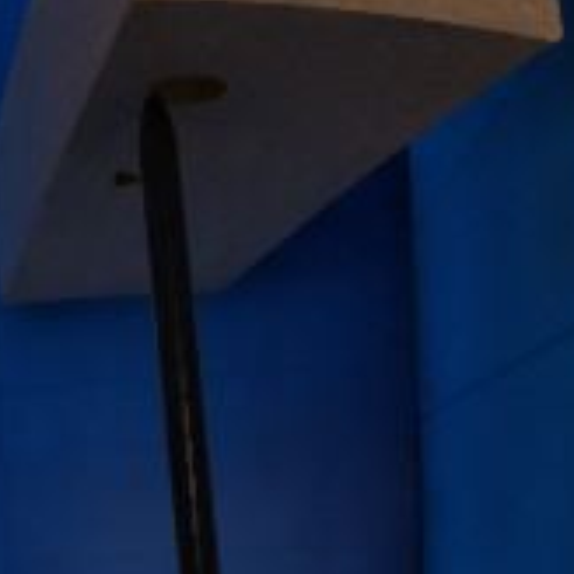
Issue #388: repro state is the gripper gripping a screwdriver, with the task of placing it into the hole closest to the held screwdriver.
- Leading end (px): (152, 96)
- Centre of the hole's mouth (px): (186, 90)
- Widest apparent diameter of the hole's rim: 82 px
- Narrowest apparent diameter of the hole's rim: 28 px
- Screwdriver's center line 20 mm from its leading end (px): (170, 271)
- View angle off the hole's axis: 67°
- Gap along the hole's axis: 2 mm
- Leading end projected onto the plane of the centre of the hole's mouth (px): (151, 79)
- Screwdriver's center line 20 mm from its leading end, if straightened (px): (169, 270)
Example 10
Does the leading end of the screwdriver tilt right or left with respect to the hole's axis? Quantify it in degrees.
0°
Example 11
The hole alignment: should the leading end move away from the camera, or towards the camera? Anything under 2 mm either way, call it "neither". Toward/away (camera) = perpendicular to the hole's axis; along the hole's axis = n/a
Away
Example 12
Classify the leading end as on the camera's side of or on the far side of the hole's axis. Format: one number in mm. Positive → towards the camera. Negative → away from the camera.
4
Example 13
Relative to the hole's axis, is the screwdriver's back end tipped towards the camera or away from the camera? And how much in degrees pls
2° away
